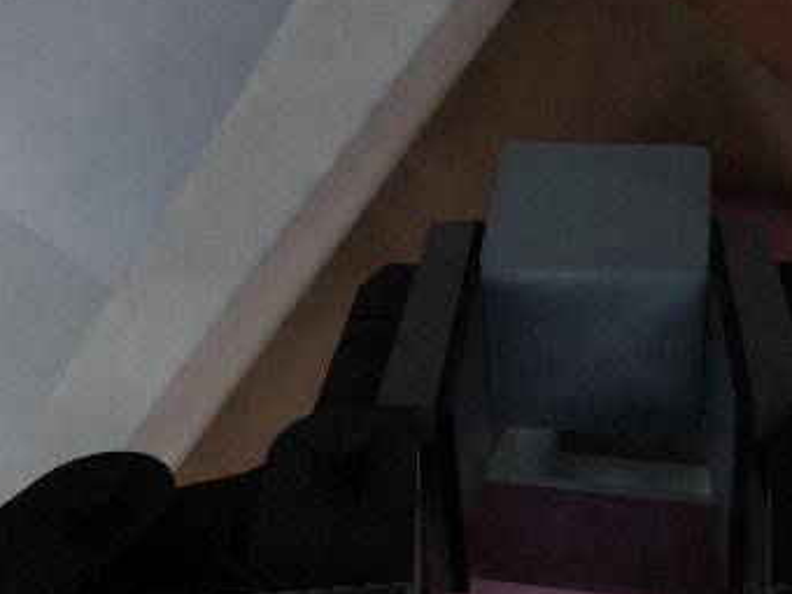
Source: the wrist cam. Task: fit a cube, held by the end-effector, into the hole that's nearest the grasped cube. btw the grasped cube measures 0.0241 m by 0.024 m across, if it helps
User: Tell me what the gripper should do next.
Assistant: Tilt the cube's back end 14° away from the camera, pivoting on its leading end. Roll it 7° clockwise, as seen from its back end. Shift the cube 3 mm right and 1 mm toward the camera. Then slide it straight in.
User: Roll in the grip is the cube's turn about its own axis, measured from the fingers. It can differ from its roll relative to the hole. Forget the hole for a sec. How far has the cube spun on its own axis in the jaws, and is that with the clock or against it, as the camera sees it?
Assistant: 4 degrees with the clock
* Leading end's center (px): (602, 361)
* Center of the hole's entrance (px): (627, 422)
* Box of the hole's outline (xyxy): [500, 362, 740, 495]
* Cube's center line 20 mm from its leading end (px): (599, 231)
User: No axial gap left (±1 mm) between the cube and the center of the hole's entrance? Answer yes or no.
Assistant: No
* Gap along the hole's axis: 8 mm
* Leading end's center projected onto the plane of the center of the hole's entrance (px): (603, 420)
